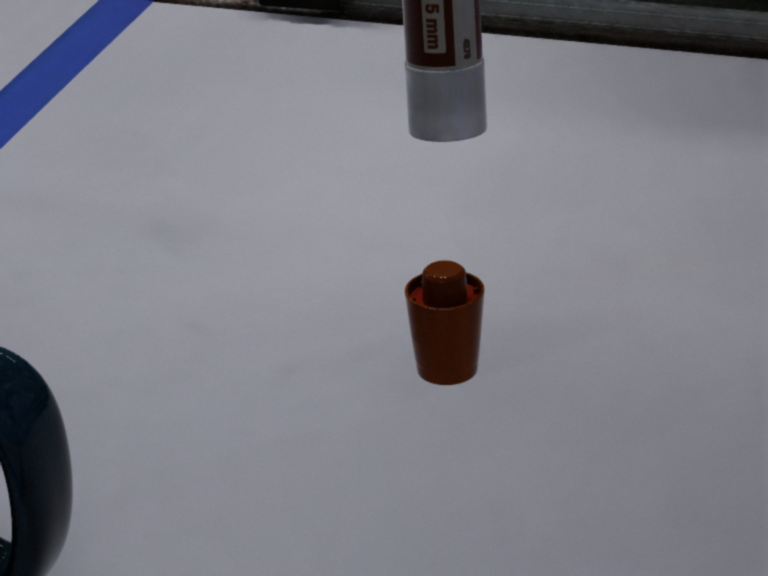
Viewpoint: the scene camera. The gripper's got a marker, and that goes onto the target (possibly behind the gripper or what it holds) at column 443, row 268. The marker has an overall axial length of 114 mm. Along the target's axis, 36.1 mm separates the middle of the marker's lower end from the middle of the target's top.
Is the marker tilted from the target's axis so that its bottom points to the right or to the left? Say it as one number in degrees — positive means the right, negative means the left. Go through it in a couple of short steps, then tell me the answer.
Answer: Bottom at (448, 130)
20 mm back along its center line: (443, 45)
If it were straight, that would be at (445, 50)
The difference has a component of 1.8 px to the left
At about 4.46 px/mm, that's 1.8 / 4.46 = 0.4 mm
Its top leans asin(0.4 / 20) = 1° that way, so its bottom points to the right
So: +1
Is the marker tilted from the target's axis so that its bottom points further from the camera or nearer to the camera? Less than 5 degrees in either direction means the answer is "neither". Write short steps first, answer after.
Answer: If it were straight, the marker would be seen about 64° from end-on
It's seen about 72° from end-on
Its top leans 72 - 64 = 8° further from the camera, so its bottom points nearer to the camera
So: Nearer
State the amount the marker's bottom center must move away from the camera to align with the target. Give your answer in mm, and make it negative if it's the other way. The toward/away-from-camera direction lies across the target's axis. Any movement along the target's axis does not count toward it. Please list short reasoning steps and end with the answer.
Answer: Bottom at (448, 130), target at (443, 268)
Gap along the axis ≈ 36.1 mm
Pushed straight on, it lands at (452, 268)
Its miss has a component of 0.4 px further from the camera
Scale that way ≈ 2.1 px/mm
Offset = 0.4 / 2.1 = 0.2 mm
So: -0.2
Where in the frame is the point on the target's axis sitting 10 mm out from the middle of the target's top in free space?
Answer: (442, 231)
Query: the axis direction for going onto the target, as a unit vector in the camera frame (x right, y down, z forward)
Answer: [0.04, 0.86, 0.50]
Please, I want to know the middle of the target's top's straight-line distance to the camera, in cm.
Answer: 56.5 cm
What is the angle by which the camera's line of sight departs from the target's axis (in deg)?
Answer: 60 degrees
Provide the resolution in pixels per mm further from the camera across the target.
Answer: 2.1
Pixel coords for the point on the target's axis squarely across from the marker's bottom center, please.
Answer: (438, 131)
